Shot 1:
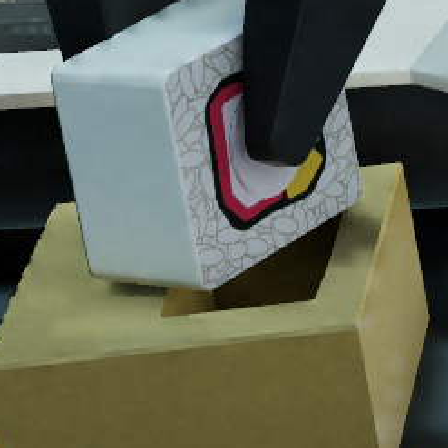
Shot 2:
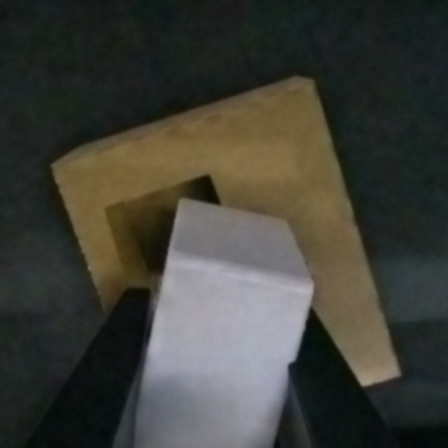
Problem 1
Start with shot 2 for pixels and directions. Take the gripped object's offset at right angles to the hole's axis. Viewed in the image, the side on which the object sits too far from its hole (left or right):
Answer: Right
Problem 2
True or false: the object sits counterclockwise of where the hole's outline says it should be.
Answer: False.
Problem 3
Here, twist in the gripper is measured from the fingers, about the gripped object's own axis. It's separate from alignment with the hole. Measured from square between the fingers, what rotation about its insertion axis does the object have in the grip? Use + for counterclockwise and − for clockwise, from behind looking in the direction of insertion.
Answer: -12°
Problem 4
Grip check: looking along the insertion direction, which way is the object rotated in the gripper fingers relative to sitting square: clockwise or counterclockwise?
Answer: Clockwise
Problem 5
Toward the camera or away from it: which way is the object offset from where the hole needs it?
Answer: Away
